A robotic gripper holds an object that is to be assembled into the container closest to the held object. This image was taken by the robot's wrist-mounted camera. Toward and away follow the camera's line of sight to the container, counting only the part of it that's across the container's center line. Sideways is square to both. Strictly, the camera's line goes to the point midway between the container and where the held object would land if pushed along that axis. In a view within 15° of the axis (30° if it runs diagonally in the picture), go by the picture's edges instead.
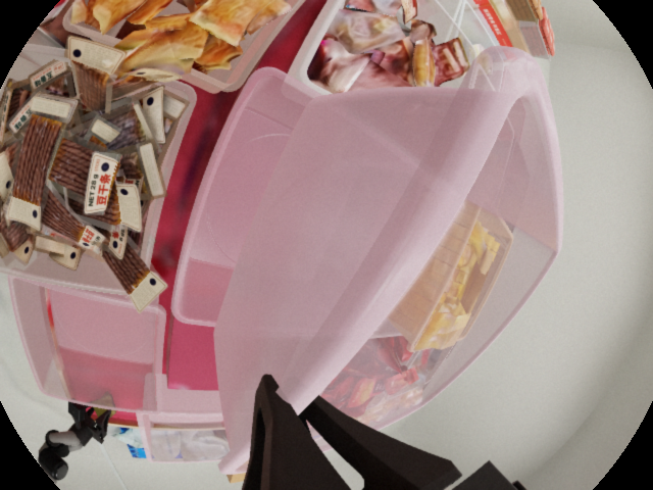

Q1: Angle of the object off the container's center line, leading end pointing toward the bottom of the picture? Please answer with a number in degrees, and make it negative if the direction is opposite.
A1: -12
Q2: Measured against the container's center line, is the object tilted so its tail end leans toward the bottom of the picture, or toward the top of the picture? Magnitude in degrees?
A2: Down, 12°
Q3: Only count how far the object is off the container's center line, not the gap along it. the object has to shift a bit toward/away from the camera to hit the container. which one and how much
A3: toward, 20.4 mm
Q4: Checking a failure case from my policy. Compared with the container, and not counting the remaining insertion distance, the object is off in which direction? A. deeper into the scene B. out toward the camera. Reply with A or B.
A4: A
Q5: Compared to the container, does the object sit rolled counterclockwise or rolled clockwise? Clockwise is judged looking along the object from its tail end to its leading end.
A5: Counterclockwise
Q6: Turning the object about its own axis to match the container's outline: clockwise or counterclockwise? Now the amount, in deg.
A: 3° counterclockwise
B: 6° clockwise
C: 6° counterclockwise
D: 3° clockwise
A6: D
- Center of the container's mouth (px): [318, 234]
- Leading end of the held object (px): [357, 263]
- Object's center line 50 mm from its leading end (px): [383, 293]
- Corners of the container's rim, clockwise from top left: [262, 71], [423, 178], [351, 329], [176, 315]
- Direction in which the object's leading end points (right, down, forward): [-0.41, -0.54, 0.73]
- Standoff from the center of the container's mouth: 61.7 mm
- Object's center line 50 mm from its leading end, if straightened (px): [388, 284]
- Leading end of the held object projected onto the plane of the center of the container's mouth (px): [328, 243]
